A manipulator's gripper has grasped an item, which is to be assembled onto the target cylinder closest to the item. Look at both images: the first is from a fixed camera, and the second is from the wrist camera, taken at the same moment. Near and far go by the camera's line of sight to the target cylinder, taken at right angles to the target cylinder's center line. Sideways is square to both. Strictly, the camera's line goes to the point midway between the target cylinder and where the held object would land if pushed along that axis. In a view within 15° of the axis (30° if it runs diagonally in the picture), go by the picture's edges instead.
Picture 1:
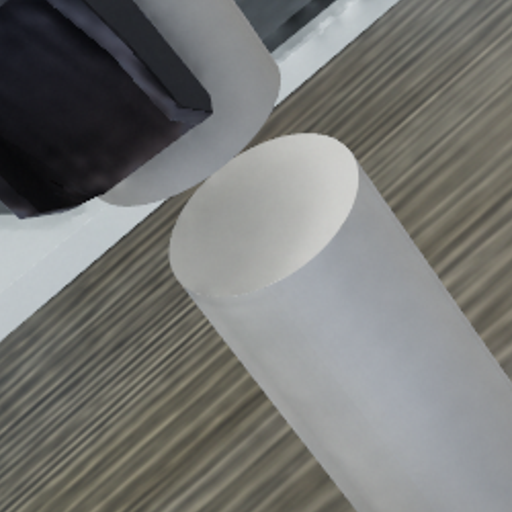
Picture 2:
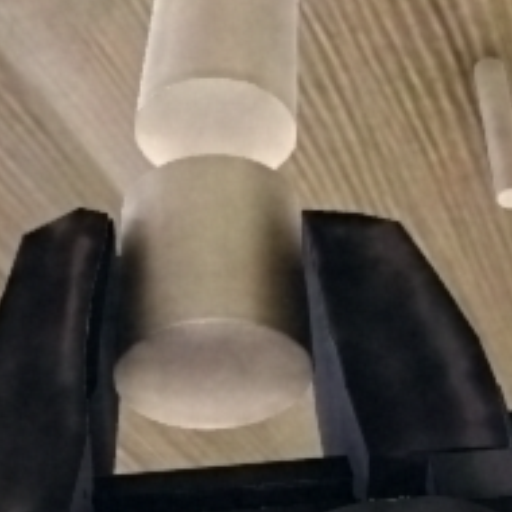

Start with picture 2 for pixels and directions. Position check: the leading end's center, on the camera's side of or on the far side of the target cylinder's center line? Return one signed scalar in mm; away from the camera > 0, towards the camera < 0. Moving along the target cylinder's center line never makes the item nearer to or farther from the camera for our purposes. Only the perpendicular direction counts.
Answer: -1.8

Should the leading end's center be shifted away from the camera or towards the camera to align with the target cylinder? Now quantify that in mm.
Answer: away, 1.8 mm

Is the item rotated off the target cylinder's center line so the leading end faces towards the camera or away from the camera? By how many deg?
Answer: away, 1°
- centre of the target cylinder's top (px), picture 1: (262, 213)
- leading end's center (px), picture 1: (183, 126)
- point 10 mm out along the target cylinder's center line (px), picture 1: (226, 164)
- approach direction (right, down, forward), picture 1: [0.51, 0.66, 0.55]
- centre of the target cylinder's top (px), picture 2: (215, 134)
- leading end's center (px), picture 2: (211, 212)
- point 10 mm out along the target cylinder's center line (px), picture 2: (212, 179)
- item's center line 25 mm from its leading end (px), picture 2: (214, 353)
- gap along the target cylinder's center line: 18.3 mm
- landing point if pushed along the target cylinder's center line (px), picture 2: (218, 127)
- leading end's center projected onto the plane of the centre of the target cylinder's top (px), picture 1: (250, 217)
